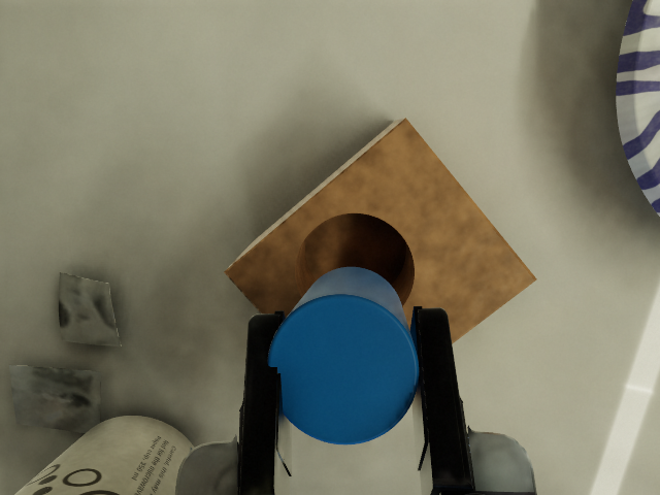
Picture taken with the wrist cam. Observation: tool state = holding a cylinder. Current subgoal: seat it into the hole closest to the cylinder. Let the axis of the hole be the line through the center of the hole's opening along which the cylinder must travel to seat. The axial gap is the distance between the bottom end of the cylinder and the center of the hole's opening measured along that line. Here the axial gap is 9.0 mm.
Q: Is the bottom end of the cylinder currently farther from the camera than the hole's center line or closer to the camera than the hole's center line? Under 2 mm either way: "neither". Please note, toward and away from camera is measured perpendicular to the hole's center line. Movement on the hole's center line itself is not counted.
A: Farther

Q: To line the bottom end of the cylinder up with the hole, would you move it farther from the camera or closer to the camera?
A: Closer

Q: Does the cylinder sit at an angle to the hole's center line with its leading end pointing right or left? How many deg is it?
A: 1° right

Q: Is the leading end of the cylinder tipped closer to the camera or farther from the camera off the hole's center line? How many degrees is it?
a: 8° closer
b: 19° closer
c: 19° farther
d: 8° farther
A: d

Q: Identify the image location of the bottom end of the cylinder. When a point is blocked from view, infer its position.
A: (352, 317)

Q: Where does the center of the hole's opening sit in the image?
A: (354, 272)

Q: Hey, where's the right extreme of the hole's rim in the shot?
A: (414, 275)

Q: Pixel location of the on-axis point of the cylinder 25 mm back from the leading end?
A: (350, 333)

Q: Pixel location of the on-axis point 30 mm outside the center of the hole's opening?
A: (353, 299)

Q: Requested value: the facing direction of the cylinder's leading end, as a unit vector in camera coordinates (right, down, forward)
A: [0.05, -0.05, 1.00]

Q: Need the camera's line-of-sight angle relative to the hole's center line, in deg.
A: 13

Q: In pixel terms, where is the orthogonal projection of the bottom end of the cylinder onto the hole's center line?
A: (354, 279)

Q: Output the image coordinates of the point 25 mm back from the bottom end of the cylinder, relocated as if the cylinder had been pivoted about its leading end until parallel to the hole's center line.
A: (350, 347)

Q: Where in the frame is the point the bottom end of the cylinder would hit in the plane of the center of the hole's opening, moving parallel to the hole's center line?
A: (352, 308)
